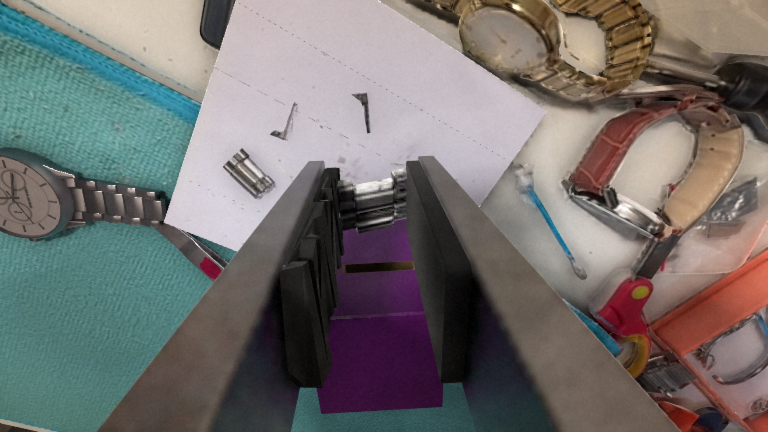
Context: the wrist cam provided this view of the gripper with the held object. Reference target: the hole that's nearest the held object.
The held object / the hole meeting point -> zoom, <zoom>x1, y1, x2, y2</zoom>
<zoom>280, 130, 460, 310</zoom>
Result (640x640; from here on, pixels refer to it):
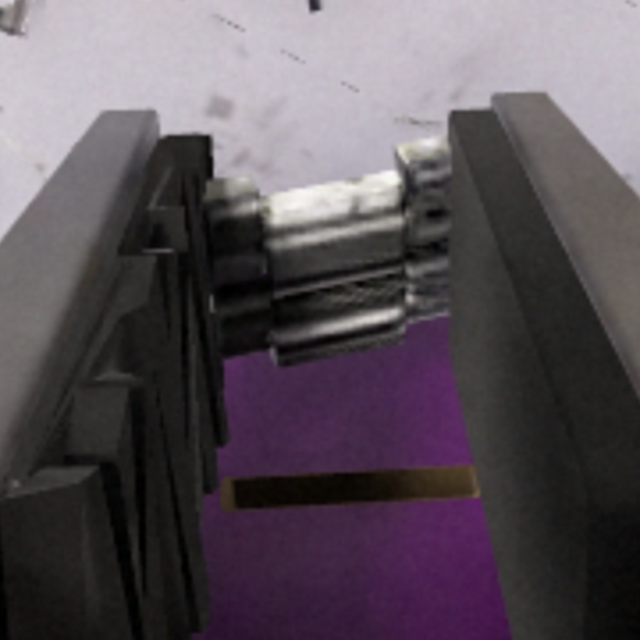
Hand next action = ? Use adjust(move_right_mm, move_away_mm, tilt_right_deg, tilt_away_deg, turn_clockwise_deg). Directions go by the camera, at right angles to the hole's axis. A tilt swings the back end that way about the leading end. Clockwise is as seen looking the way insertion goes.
adjust(0.3, 0.2, -1, 14, 16)
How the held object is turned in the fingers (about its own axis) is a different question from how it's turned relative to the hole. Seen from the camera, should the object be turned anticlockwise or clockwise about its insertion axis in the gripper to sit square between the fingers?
Clockwise
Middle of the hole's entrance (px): [351, 487]
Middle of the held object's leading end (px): [338, 349]
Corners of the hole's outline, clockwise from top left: [232, 479], [470, 465], [475, 496], [228, 509]
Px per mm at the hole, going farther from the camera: 7.2
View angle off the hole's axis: 56.8 degrees
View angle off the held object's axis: 48.6 degrees
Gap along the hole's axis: 12 mm
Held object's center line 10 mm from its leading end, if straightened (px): [329, 222]
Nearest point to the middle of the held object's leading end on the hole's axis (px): [342, 348]
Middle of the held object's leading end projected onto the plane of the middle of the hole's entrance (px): [347, 489]
